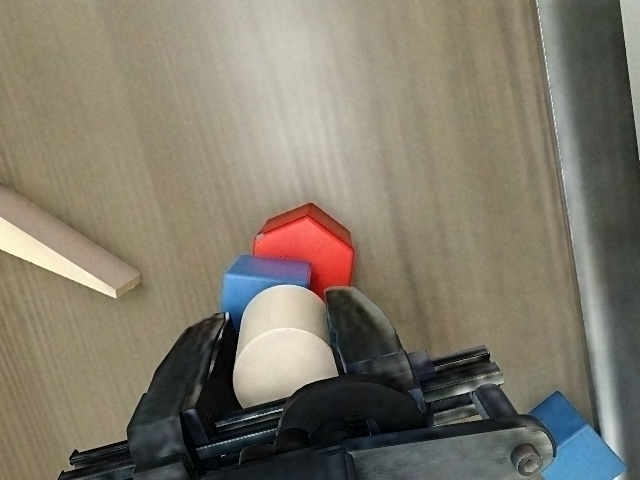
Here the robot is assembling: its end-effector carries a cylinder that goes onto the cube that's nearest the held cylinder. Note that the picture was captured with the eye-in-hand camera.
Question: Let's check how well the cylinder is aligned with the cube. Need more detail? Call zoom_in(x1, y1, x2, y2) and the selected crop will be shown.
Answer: zoom_in(150, 200, 420, 470)
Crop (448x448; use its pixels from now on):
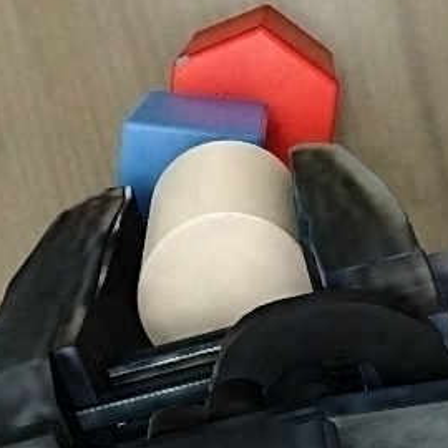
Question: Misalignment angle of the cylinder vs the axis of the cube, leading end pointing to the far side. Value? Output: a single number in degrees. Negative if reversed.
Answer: -6
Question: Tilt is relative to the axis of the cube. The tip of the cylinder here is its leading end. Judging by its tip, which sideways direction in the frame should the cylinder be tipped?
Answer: Right
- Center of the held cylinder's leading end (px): (225, 210)
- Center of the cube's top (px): (184, 202)
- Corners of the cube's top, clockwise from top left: (120, 118), (264, 136), (246, 283), (107, 266)
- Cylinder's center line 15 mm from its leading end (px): (225, 251)
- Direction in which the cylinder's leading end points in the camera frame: [-0.06, -0.31, 0.95]
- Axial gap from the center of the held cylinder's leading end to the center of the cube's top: 3.3 mm
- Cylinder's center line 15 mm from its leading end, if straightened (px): (218, 241)
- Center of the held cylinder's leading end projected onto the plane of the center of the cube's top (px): (227, 204)
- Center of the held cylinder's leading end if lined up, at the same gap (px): (182, 208)
